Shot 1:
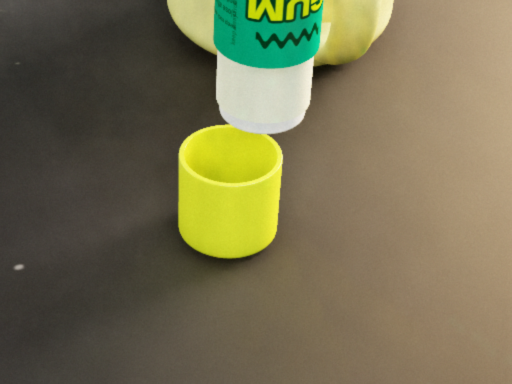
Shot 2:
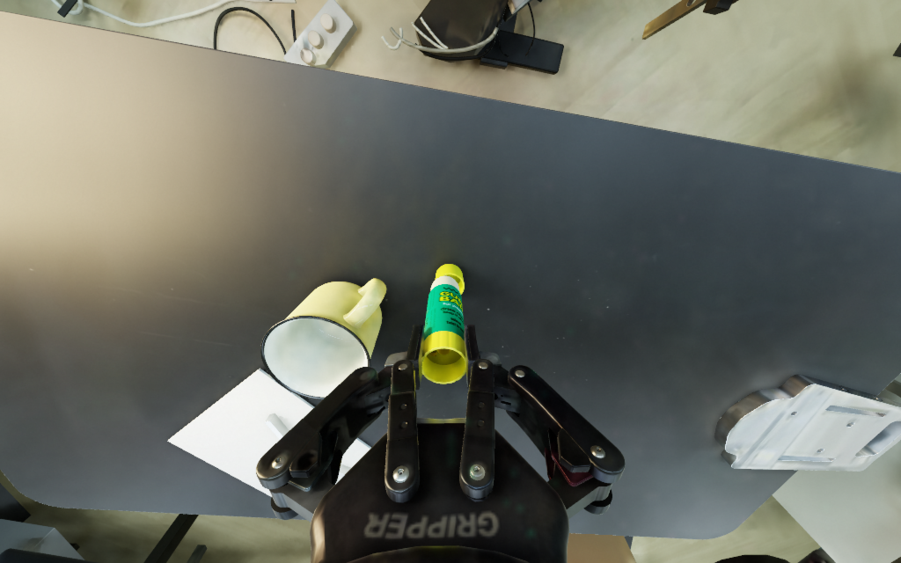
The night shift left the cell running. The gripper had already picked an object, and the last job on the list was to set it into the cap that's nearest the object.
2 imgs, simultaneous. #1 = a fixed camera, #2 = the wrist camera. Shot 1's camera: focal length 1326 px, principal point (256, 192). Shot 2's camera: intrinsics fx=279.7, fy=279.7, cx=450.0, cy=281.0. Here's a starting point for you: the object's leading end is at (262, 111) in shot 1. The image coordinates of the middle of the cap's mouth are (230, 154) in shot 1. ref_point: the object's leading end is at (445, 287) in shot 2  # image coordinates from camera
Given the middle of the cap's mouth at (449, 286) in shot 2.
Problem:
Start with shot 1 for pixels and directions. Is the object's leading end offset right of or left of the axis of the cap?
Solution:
Right

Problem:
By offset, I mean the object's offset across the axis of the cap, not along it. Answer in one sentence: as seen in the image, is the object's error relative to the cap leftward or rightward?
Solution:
Its error is rightward.

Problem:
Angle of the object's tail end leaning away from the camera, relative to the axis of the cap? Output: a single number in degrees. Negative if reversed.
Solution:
1

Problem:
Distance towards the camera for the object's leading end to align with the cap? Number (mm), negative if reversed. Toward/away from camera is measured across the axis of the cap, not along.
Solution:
1.0
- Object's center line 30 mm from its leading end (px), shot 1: (267, 20)
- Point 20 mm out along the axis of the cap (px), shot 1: (233, 98)
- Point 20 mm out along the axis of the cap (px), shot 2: (450, 295)
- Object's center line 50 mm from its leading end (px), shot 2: (444, 314)
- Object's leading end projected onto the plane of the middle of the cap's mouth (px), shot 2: (445, 280)
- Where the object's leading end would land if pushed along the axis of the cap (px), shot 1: (259, 153)

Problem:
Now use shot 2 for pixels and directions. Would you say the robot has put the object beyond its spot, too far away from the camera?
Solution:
No
